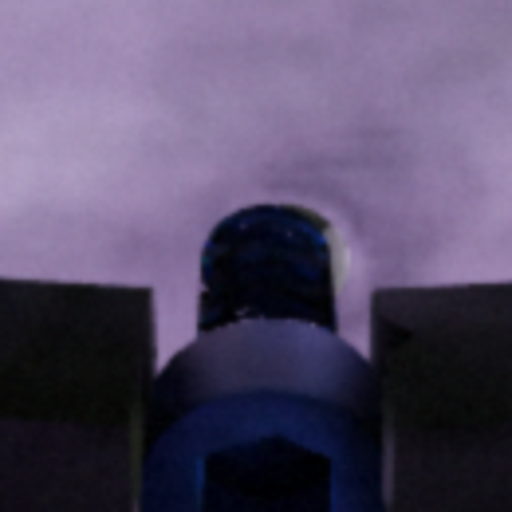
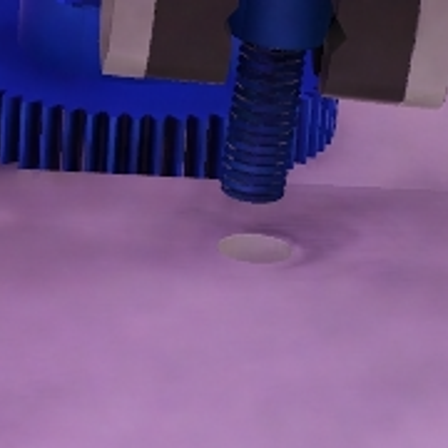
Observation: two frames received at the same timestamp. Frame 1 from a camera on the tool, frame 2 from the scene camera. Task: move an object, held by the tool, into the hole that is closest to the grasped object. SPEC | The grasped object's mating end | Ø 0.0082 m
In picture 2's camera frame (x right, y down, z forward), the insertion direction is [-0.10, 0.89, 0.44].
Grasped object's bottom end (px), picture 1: x=266, y=256
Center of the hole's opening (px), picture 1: x=281, y=263
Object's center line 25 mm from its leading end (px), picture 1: x=263, y=470
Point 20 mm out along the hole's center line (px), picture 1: x=263, y=410
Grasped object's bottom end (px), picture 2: x=251, y=190
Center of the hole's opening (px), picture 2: x=255, y=247
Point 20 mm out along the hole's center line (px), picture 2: x=268, y=92
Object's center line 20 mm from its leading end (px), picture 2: x=273, y=35
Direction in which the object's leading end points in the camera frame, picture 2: [-0.15, 0.88, 0.44]
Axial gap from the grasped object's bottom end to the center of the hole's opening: 6.1 mm
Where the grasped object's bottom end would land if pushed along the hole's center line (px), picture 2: x=247, y=236
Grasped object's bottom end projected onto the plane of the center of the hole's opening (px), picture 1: x=271, y=218
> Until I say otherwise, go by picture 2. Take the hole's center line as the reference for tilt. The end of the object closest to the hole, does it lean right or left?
It leans left.
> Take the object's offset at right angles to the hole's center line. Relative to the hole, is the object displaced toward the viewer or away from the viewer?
Away from the viewer
